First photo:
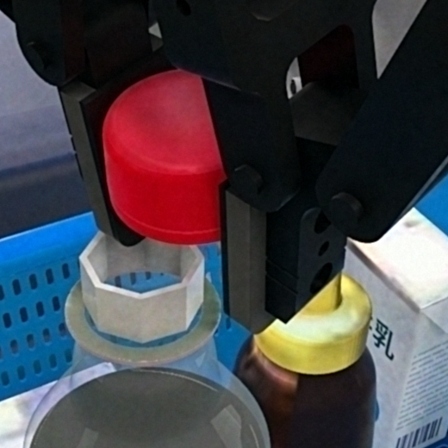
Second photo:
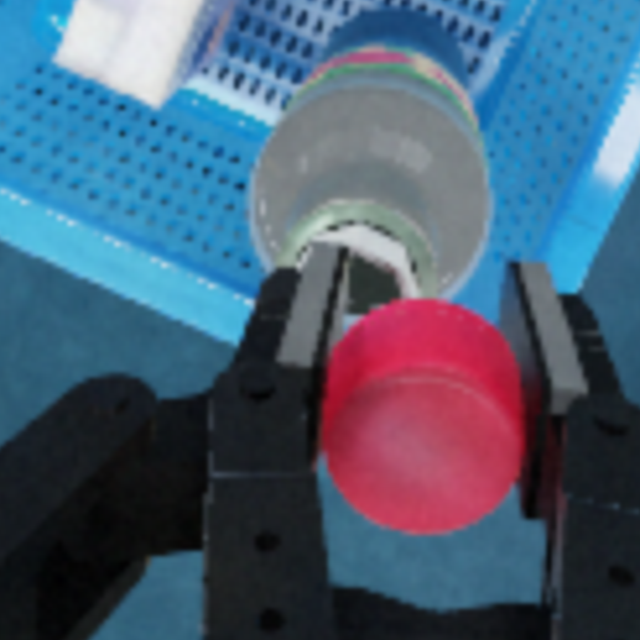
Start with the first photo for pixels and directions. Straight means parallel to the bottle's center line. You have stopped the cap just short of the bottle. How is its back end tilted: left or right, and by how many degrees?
Left, 5°
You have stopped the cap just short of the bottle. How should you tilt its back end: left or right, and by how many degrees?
Right, 5°
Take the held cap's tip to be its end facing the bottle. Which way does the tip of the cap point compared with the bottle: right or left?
Right
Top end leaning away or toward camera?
toward
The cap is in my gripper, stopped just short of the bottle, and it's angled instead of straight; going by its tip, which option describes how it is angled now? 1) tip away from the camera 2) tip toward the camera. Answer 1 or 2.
1
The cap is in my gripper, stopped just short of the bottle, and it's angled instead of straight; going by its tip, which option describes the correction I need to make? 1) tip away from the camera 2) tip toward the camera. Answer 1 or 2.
2
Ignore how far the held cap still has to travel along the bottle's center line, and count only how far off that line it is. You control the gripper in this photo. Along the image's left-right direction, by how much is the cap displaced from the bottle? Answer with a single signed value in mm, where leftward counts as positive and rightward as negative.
-10.2 mm
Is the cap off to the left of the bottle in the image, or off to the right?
It's off to the right.
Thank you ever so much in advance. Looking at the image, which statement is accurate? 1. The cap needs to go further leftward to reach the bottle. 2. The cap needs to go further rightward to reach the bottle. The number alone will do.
1
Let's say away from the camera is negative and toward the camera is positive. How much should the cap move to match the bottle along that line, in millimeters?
-9.1 mm
